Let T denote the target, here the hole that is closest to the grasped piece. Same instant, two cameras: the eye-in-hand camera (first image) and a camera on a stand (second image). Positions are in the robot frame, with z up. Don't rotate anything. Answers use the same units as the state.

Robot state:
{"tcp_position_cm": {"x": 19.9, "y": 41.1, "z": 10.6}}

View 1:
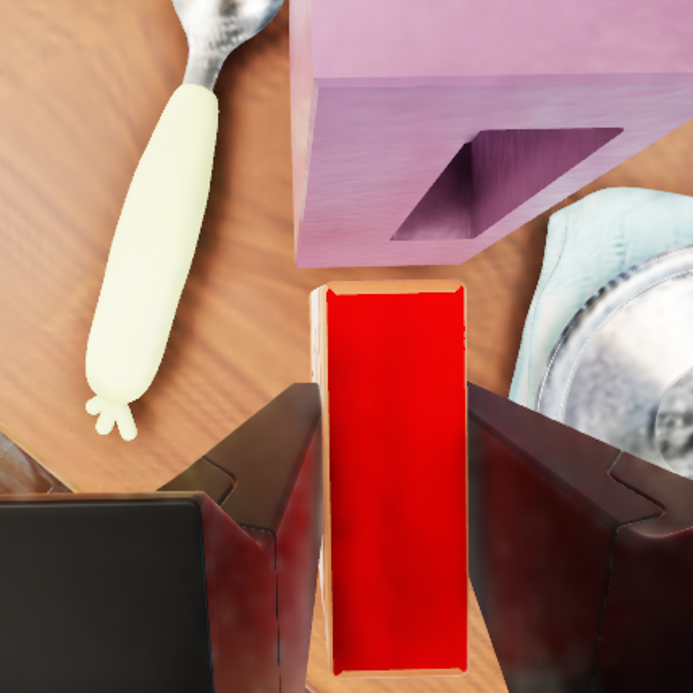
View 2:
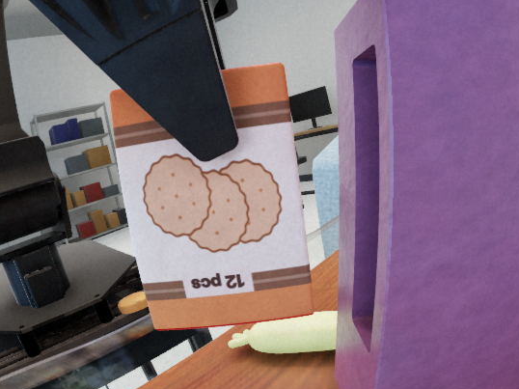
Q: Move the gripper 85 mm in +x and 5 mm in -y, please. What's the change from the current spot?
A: {"x": 8.5, "y": -0.5, "z": 0.0}
